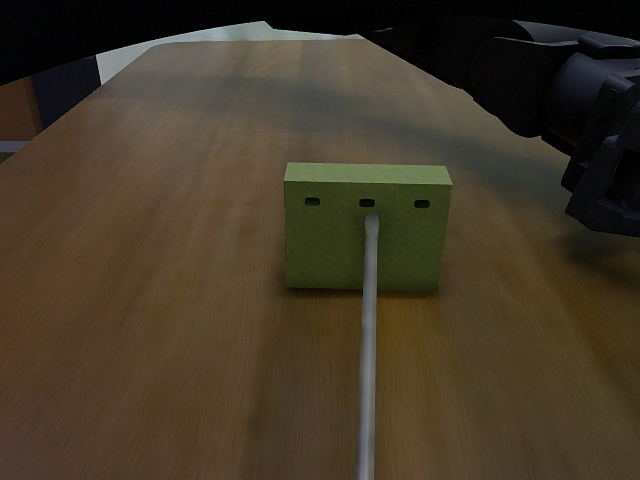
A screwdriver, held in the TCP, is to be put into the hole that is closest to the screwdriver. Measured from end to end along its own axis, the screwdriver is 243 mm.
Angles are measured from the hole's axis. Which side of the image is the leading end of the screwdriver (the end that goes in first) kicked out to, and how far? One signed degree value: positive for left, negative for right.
-4°
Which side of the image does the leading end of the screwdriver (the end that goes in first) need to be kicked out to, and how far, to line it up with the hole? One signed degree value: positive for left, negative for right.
4°
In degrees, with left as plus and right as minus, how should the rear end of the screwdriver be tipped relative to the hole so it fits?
-4°
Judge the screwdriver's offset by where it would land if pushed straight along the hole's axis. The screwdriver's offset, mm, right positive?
2 mm
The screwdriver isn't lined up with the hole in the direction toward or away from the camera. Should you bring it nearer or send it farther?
Nearer
